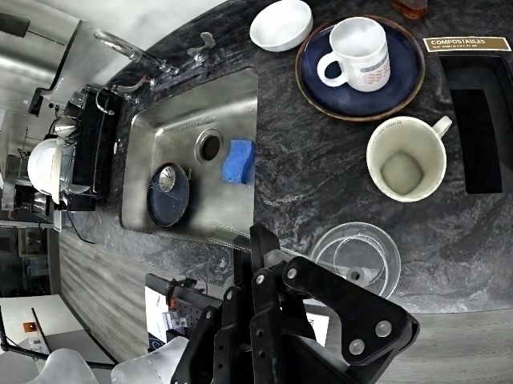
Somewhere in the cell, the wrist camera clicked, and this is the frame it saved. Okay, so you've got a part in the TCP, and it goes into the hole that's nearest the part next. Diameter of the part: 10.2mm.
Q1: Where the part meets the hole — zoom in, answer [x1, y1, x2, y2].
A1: [290, 230, 390, 330]
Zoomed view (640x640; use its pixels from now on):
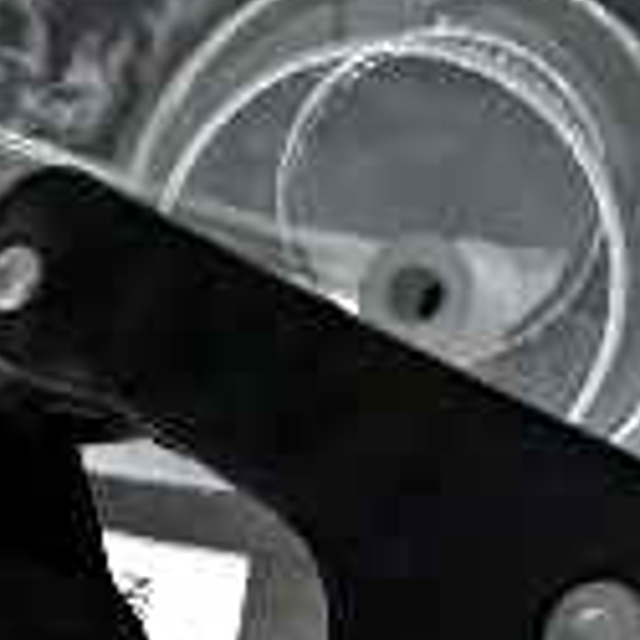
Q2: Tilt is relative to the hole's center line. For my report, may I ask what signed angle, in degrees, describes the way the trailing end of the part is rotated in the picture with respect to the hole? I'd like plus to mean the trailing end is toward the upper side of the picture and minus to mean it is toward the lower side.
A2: -3°
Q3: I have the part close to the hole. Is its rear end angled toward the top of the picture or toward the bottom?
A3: Bottom
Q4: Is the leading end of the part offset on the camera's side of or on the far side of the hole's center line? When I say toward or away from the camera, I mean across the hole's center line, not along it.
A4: far side
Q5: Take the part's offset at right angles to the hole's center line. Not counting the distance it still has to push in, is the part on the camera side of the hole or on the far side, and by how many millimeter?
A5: On the far side, 9.3 mm.
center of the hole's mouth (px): (414, 293)
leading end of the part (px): (345, 272)
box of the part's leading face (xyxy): [320, 246, 370, 299]
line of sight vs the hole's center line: 16°
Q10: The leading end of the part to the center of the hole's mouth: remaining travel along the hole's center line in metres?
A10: Hard to tell at this size: roughly 0.0050 to 0.0380 m. A closer look would settle it.
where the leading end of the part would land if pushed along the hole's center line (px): (372, 284)
